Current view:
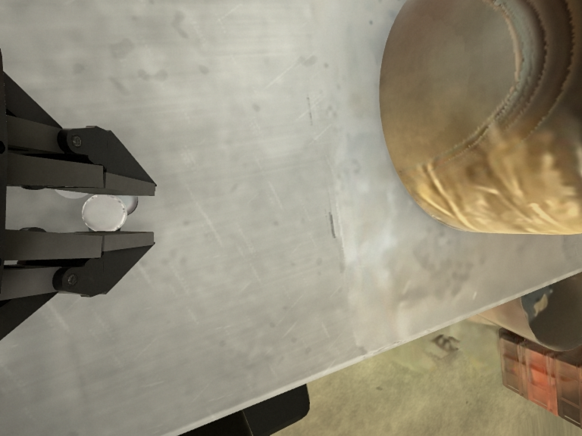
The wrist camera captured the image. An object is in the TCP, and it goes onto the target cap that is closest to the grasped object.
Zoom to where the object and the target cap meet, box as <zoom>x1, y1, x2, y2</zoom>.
<zoom>50, 160, 150, 260</zoom>
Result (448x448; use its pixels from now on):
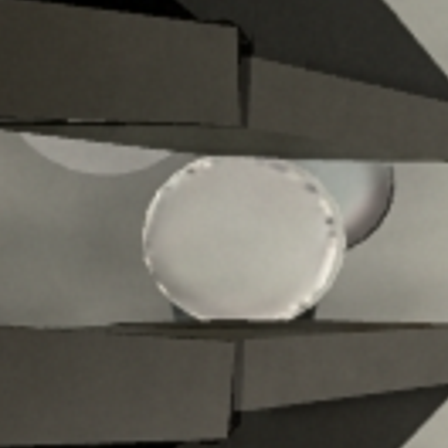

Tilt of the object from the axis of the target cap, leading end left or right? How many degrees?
Unclear from this view: probably between 4° left and 28° right. A closer look or another angle would help.

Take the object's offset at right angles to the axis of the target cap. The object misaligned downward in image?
Yes

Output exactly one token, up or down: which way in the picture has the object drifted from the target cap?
down

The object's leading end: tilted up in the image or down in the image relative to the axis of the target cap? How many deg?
Hard to tell from this view: probably between 28° up and 8° down. A closer look or another angle would help.

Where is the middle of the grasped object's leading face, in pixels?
(249, 239)

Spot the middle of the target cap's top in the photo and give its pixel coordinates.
(309, 181)

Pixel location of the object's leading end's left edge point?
(148, 241)

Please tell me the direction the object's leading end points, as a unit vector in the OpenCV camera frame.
[-0.31, -0.04, 0.95]

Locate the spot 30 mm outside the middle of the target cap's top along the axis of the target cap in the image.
(278, 184)

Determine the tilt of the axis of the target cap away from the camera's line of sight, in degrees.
6°

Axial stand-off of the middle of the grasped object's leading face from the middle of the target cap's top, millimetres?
Can't tell exactly when looking along the axis: about 6 to 27 mm. A side view would settle it.

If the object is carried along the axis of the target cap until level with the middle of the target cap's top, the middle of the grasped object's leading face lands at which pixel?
(276, 230)

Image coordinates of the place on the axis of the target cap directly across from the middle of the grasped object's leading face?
(286, 183)
